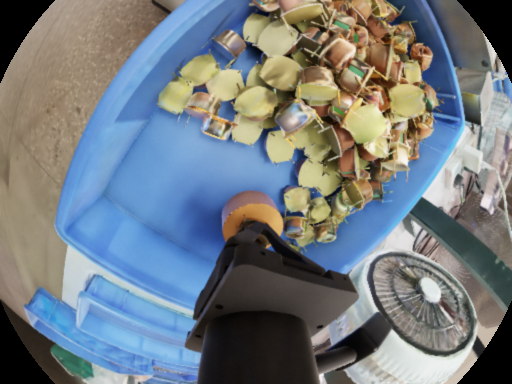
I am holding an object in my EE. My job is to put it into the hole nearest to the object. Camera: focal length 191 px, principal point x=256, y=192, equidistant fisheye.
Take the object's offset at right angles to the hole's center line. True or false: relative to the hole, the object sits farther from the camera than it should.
False
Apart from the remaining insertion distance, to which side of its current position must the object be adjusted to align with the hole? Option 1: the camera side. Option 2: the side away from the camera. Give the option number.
2
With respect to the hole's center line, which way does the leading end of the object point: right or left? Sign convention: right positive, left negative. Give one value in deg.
+1
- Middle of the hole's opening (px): x=253, y=230
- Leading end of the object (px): x=252, y=225
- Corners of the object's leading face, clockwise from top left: x=243, y=213, x=268, y=223, x=259, y=235, x=235, y=226
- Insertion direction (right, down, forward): [-0.17, -0.44, 0.88]
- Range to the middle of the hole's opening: 20.4 cm
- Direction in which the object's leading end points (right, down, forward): [-0.16, -0.43, 0.89]
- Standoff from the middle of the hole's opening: 2.0 mm
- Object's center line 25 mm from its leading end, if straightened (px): x=256, y=240
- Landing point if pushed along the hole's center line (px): x=252, y=224
